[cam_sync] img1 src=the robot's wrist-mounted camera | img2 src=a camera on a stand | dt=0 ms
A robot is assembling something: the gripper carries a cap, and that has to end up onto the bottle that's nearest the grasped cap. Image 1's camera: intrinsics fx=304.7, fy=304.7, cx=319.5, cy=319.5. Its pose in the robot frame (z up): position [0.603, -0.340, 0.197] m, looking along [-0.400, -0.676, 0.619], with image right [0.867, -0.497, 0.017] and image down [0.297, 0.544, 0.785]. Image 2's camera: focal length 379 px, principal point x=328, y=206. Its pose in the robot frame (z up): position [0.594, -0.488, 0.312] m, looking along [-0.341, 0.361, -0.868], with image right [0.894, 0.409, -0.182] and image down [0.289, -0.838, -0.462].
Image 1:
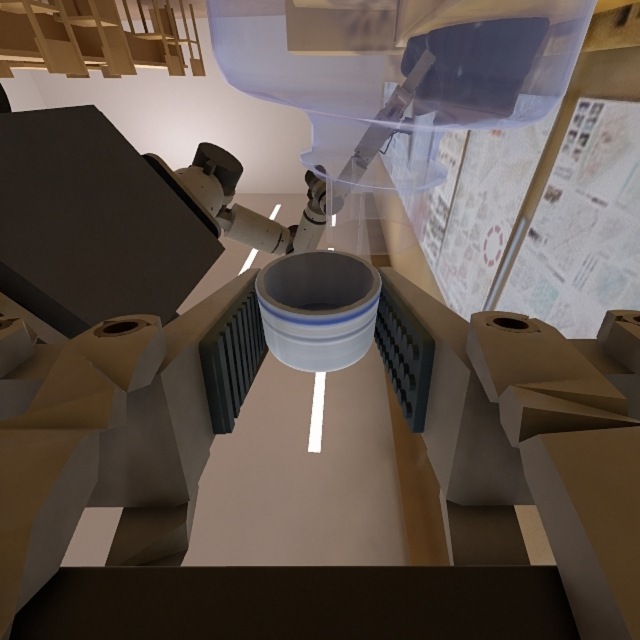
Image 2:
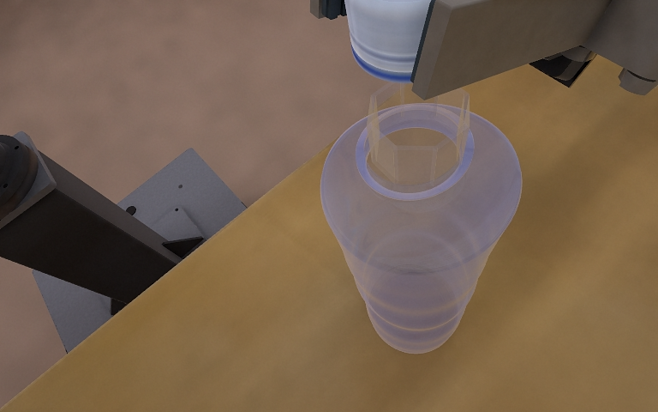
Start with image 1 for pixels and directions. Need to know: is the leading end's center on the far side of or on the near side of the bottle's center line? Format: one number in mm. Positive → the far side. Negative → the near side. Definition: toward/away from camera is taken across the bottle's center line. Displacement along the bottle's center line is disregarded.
-13.2
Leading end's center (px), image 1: x=318, y=277
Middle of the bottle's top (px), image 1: x=373, y=234
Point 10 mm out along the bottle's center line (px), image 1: x=370, y=265
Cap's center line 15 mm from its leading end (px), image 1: x=319, y=320
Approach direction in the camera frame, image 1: [-0.02, -0.78, -0.62]
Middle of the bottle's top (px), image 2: x=418, y=110
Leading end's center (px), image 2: x=412, y=38
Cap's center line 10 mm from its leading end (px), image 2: x=412, y=5
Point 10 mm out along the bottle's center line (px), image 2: x=418, y=82
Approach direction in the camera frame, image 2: [0.18, 0.46, 0.87]
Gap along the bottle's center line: 6.9 mm
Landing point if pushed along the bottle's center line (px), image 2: x=412, y=58
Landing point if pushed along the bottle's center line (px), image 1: x=317, y=253
